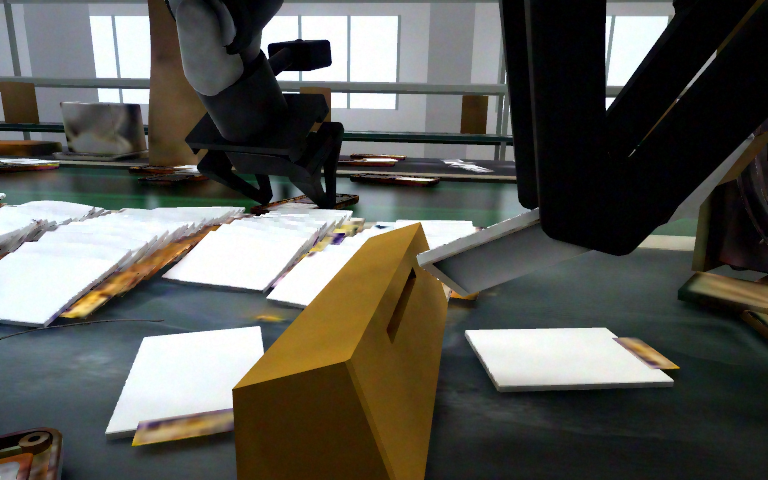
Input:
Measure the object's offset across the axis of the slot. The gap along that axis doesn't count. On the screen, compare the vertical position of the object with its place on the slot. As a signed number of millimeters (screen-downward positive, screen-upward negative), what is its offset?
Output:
-2 mm
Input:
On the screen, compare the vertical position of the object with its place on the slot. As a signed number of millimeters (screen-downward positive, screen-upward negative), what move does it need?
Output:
+2 mm
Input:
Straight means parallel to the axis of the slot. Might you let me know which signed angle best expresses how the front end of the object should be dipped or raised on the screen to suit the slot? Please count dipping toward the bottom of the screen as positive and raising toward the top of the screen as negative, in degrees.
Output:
-6°
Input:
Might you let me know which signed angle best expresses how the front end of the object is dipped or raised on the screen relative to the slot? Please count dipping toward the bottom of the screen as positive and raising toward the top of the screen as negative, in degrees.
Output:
+6°
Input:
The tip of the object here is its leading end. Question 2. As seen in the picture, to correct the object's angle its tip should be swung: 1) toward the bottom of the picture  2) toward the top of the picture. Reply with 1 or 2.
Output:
2
